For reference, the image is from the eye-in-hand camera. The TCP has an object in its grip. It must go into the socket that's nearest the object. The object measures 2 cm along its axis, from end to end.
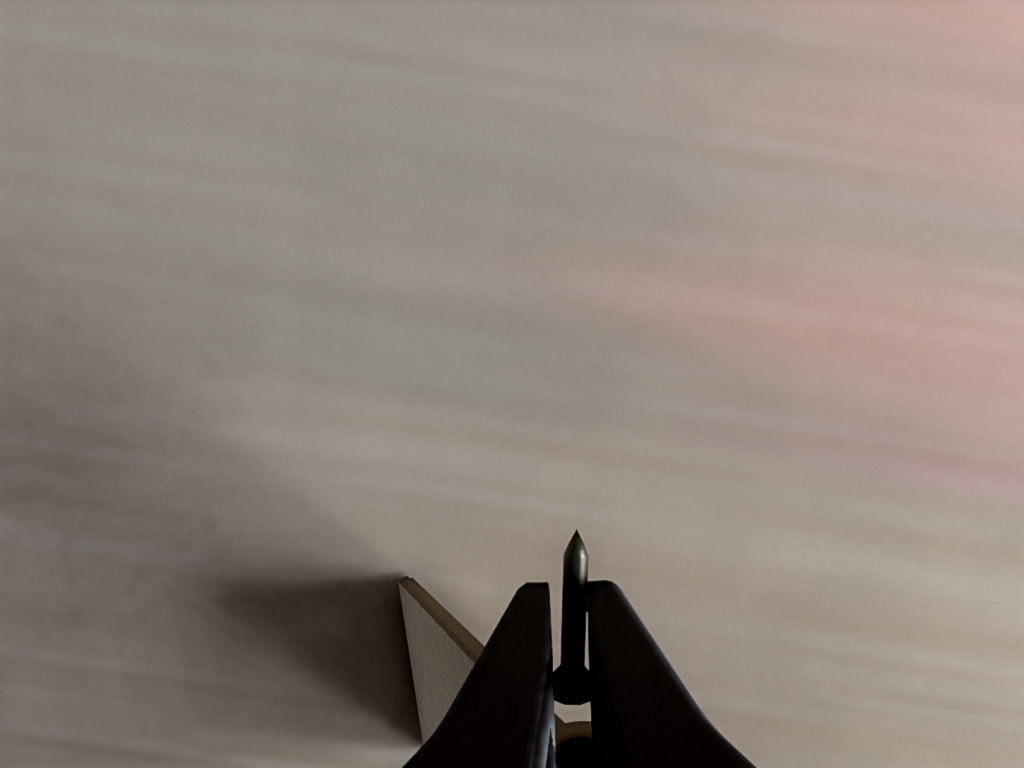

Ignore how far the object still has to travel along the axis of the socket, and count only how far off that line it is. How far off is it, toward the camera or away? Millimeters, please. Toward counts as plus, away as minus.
+1.8 mm

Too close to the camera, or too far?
Too close.

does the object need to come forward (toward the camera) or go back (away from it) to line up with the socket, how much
back, 1.8 mm

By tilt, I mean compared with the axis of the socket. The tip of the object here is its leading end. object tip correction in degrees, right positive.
6

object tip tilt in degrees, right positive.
-6
